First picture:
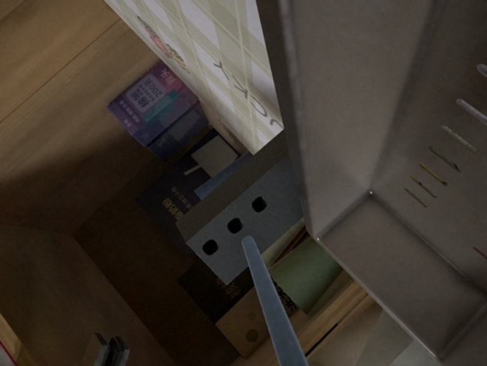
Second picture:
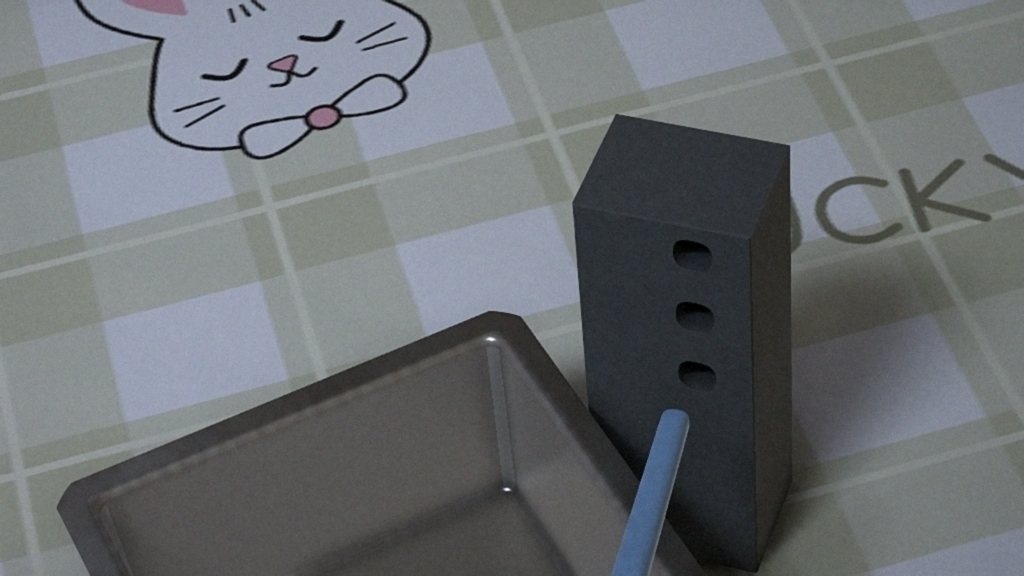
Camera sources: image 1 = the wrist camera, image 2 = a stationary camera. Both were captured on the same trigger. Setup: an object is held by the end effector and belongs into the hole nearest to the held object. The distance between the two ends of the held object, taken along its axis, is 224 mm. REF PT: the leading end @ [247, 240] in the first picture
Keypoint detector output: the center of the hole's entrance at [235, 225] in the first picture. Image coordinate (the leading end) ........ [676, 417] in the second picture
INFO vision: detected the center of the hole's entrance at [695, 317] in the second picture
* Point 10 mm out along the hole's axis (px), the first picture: [242, 233]
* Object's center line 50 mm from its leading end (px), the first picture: [273, 310]
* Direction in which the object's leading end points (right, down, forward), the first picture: [-0.14, -0.27, 0.95]
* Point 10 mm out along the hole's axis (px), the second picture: [678, 356]
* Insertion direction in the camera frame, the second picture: [0.34, -0.68, 0.65]
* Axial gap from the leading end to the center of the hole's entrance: 0.0241 m
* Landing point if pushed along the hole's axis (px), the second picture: [717, 320]
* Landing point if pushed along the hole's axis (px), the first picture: [229, 220]
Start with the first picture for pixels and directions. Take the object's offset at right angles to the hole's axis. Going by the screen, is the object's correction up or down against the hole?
The correction is down on the screen.
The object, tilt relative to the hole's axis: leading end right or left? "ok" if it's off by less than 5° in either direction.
Right
